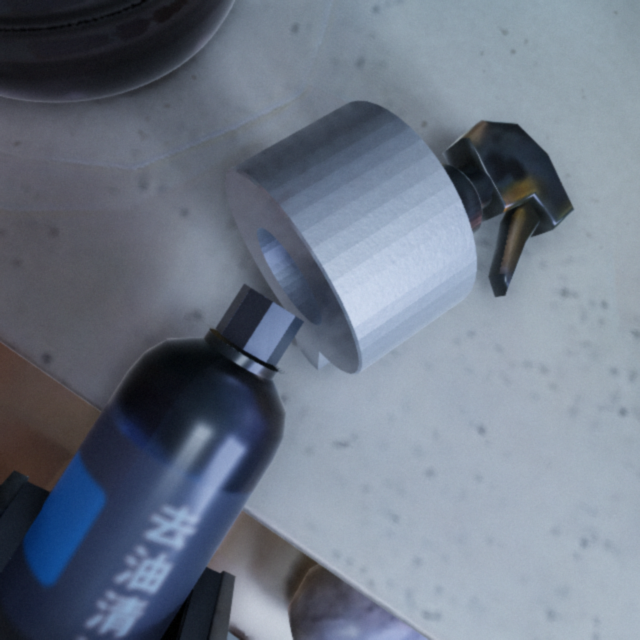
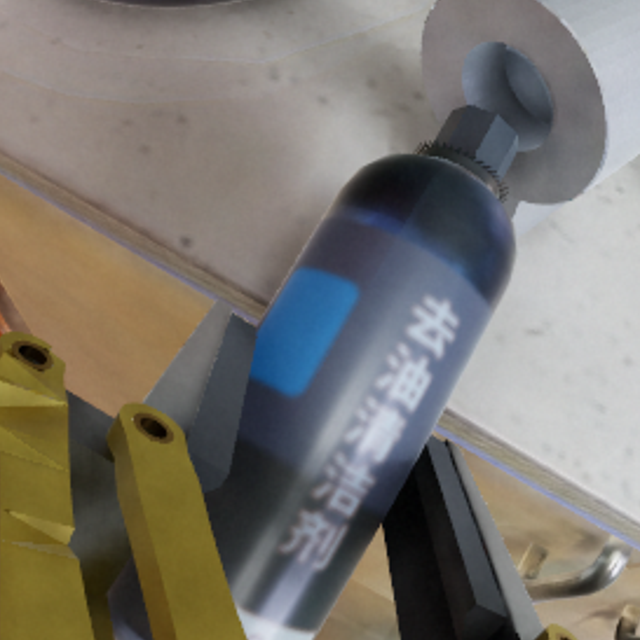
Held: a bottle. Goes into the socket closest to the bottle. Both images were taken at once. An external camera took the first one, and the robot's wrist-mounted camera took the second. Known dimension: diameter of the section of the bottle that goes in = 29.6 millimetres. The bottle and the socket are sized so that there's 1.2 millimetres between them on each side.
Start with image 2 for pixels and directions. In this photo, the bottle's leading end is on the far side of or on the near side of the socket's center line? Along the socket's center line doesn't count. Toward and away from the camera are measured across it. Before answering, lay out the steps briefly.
Image 2: leading end at x=485, y=130, socket at x=505, y=97
Image 1: leading end at x=274, y=302, socket at x=288, y=277
Let g be the gap along the axis, d the offset away from image 2's camera, and s the offset downward in image 2
s ≈ 5.2 mm
In image 2 it looks 9.4 mm out along the axis: 0.74 g + 0.68 d - 0.01 s = 9.4
In image 1 it looks 7.5 mm out along the axis: 0.98 g + 0.21 d + 0.04 s = 7.5
Solving: g = 5.8 mm, d = 7.6 mm
Final answer: far side
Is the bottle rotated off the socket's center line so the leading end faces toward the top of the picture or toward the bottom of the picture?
up
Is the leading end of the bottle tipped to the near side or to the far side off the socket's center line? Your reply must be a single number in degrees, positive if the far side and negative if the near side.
-5
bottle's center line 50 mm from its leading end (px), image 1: x=182, y=445
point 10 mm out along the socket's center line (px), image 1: x=258, y=296
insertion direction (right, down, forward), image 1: [0.81, -0.54, 0.22]
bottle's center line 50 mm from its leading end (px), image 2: x=399, y=280
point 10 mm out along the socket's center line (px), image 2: x=481, y=110
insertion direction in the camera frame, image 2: [0.77, -0.55, 0.33]
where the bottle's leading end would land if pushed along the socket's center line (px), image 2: x=499, y=122
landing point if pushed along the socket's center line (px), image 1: x=290, y=292
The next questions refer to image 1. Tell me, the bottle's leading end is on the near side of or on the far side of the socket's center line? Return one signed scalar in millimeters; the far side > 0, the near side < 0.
8.5
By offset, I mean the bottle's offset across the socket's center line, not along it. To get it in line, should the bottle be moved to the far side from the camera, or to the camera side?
To the camera side, 8.5 mm.
